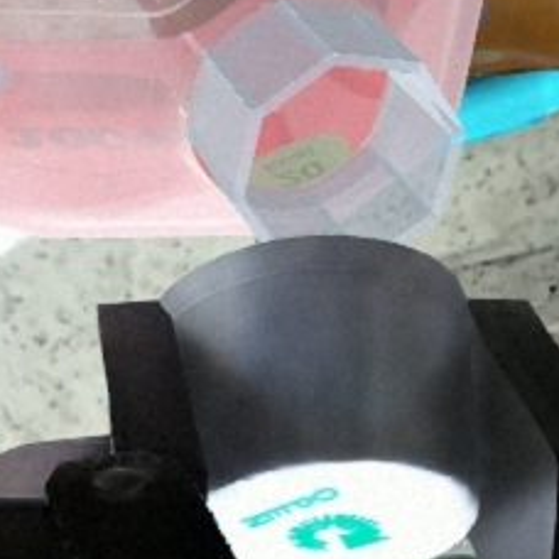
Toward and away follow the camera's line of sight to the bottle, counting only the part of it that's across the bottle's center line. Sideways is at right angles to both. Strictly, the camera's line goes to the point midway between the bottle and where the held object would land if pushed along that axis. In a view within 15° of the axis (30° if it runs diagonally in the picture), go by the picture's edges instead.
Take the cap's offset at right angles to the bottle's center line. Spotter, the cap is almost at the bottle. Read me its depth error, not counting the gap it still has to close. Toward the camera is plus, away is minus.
-1.6 mm
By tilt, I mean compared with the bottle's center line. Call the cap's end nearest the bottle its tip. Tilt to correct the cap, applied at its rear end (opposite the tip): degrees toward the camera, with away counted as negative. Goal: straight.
19°
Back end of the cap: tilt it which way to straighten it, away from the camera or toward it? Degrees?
Toward the camera, 19°
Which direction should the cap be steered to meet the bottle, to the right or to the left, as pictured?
It should be steered to the right.
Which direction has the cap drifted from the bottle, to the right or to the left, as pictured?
It has drifted to the left.
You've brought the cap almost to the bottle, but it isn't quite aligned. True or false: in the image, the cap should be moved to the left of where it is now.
False
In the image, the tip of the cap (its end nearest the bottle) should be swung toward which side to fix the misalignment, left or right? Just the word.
left
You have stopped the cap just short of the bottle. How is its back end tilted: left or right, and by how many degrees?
Left, 25°
